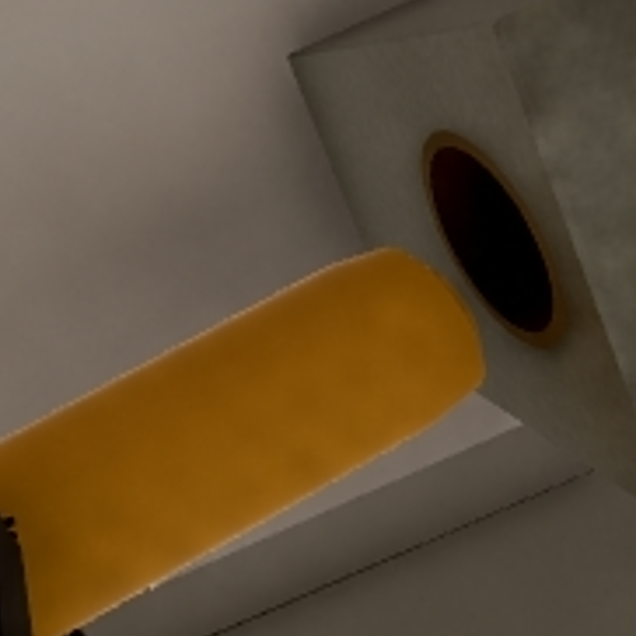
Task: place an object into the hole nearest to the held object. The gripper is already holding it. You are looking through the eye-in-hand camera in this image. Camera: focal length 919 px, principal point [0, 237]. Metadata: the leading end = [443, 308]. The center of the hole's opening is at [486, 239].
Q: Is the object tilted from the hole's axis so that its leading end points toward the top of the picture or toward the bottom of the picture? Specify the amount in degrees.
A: up, 6 deg
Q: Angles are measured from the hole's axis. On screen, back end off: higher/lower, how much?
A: Lower, 6°
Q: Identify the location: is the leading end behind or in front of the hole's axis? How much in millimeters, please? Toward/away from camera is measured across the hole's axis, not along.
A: behind, 2.5 mm
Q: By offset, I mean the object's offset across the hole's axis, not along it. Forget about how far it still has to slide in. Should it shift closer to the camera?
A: Yes
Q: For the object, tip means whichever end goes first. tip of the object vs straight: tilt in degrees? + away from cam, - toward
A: +7°
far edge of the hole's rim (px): [455, 254]
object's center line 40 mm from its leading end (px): [91, 501]
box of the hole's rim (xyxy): [430, 147, 552, 332]
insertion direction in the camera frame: [0.91, -0.40, -0.09]
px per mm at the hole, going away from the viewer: 3.9
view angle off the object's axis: 67 deg
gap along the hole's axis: 6.0 mm
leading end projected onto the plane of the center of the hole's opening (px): [500, 284]
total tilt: 9 deg
